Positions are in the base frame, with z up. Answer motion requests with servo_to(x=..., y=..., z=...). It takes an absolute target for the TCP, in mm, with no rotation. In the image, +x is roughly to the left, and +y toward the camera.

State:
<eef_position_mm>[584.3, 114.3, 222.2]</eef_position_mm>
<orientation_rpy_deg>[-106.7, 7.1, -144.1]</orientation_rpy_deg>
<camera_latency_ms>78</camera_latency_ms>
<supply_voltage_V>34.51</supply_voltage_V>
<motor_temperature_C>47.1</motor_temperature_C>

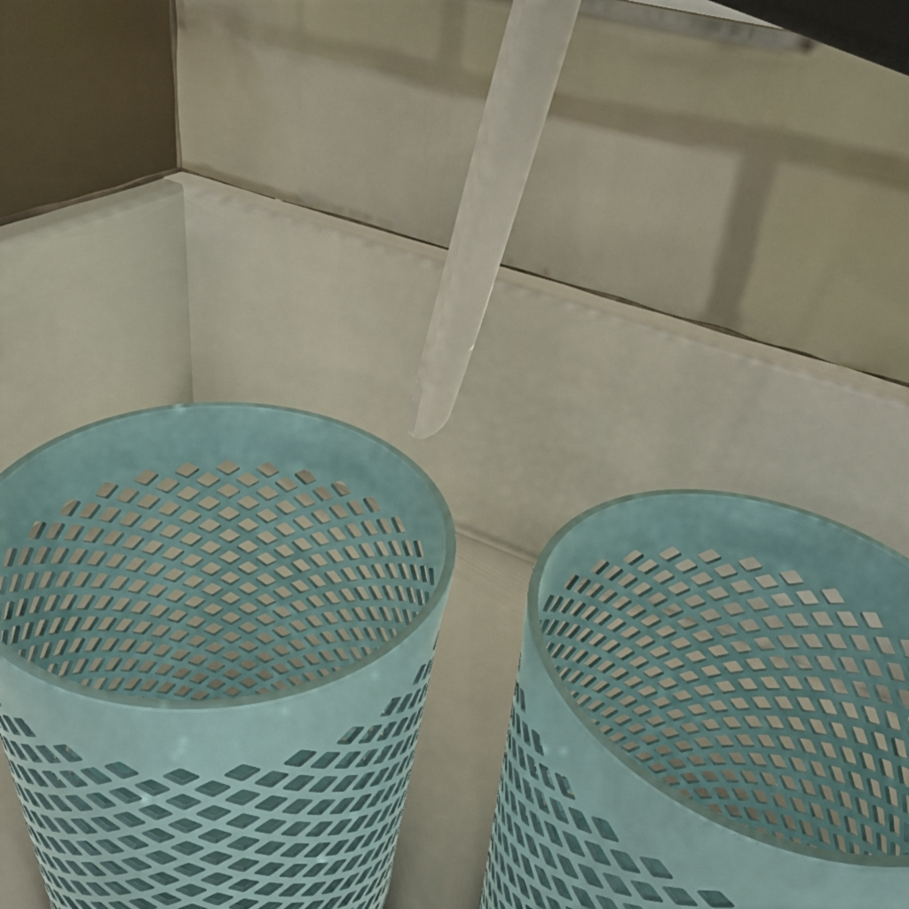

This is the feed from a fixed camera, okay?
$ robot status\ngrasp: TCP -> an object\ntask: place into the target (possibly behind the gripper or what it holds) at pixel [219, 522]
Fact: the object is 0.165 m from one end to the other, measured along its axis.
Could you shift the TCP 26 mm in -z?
servo_to(x=584.3, y=114.3, z=196.2)
